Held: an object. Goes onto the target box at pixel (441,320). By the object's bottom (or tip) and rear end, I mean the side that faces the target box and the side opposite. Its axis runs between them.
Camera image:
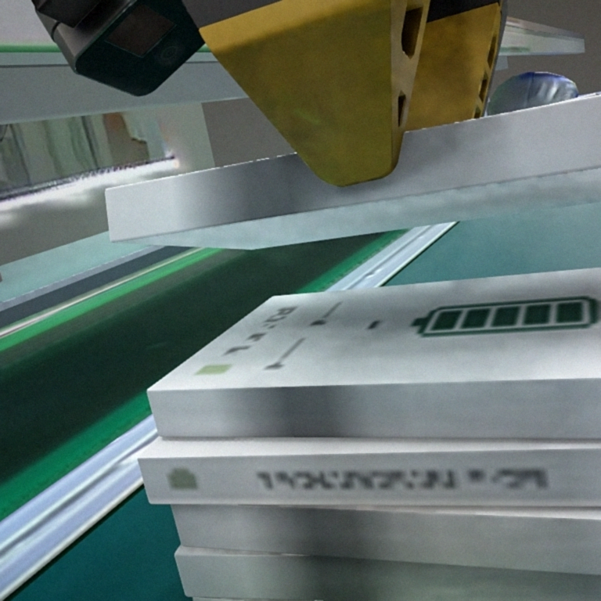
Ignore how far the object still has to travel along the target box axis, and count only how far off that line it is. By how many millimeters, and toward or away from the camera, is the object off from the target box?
5.7 mm away from the camera.
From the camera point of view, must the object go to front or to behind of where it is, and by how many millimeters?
To front, 5.7 mm
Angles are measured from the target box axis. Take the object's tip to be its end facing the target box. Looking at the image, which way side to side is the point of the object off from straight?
Left
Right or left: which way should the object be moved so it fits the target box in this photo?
right
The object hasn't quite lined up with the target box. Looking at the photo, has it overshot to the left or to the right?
It has overshot to the left.
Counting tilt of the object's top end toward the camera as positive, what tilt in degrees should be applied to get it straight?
14°
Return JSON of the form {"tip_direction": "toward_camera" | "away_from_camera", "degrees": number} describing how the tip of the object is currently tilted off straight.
{"tip_direction": "toward_camera", "degrees": 14}
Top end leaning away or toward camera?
away
